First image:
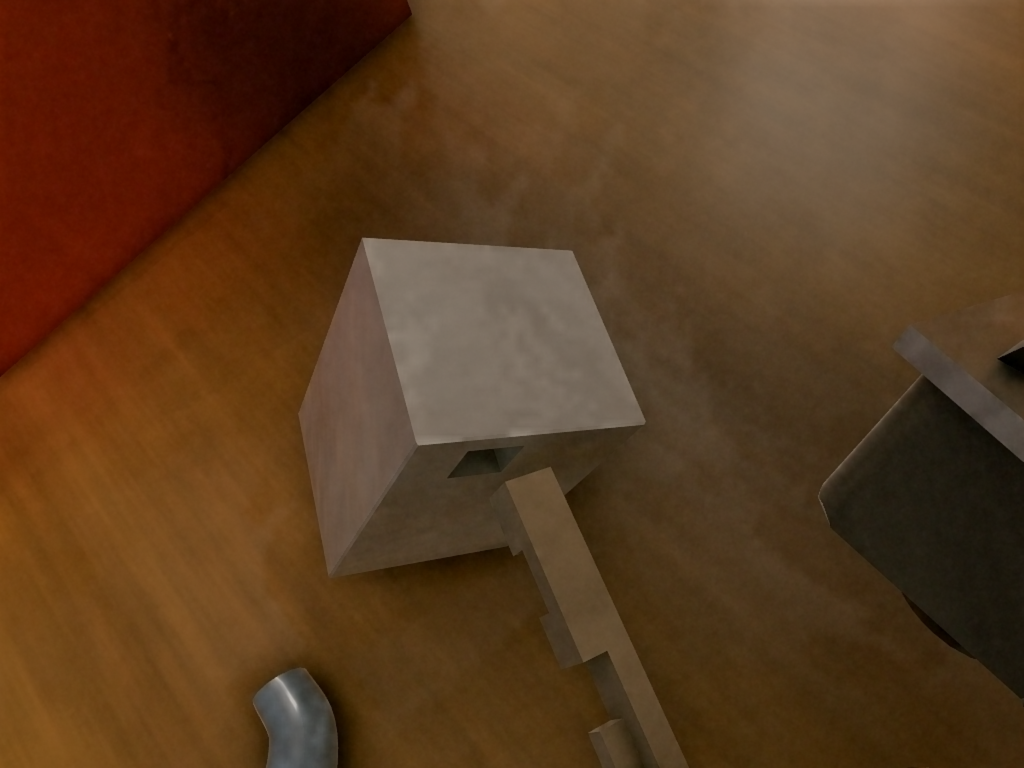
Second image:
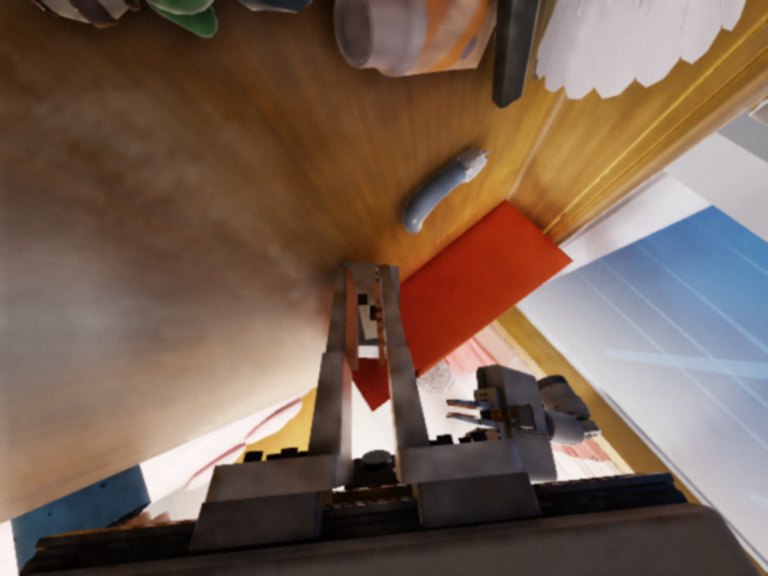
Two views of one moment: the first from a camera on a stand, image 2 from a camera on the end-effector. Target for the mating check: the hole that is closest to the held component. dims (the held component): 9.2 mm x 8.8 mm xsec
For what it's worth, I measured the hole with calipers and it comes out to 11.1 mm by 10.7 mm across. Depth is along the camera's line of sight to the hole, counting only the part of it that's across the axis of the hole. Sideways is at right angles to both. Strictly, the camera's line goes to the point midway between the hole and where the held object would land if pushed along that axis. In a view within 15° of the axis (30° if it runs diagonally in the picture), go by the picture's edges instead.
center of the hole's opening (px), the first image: (485, 462)
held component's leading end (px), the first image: (519, 482)
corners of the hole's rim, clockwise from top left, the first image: (467, 451), (525, 445), (500, 472), (446, 478)
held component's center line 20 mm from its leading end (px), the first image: (567, 591)
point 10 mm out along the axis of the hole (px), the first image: (501, 514)
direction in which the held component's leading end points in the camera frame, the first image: [-0.40, -0.86, 0.31]
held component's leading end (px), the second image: (372, 332)
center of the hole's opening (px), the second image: (377, 332)
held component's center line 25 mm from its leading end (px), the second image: (370, 317)
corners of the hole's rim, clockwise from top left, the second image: (370, 324), (385, 325), (385, 340), (369, 340)
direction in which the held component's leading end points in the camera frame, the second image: [0.00, 0.50, 0.87]
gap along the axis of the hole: 5.2 mm
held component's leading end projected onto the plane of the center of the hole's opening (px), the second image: (371, 334)
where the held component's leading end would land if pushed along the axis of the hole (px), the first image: (510, 456)
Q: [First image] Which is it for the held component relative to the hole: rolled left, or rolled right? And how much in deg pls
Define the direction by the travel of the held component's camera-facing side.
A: 6° left
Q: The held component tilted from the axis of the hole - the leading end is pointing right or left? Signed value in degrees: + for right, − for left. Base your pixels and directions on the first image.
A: -6
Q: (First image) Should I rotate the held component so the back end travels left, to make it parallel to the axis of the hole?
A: yes
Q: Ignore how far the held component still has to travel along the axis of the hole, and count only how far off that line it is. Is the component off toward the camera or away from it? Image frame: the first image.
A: away
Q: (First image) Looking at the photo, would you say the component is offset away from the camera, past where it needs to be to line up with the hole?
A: Yes
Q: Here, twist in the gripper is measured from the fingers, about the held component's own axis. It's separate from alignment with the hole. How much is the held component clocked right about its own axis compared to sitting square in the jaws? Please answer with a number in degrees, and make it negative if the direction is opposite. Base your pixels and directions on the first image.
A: -1
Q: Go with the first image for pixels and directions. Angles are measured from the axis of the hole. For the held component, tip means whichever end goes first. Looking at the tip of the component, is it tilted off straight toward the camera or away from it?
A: Toward
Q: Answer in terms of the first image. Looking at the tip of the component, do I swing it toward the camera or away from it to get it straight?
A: Away
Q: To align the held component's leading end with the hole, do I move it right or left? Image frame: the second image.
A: right
